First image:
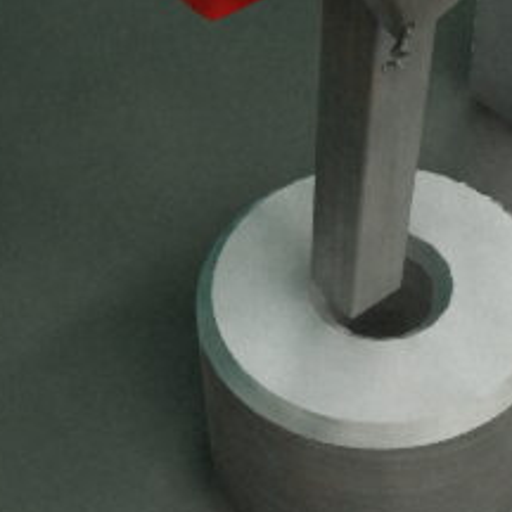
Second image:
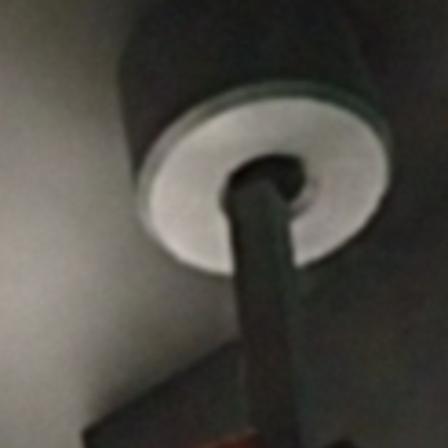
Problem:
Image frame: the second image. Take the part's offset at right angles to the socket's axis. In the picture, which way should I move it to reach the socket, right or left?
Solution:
right
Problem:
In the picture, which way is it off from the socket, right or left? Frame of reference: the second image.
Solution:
left
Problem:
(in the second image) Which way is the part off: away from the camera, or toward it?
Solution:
toward
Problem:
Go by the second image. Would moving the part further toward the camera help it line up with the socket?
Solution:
No
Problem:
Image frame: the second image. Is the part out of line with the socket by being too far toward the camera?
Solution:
Yes
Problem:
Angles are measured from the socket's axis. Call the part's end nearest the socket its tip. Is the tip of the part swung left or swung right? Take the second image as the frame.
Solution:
It's swung right.
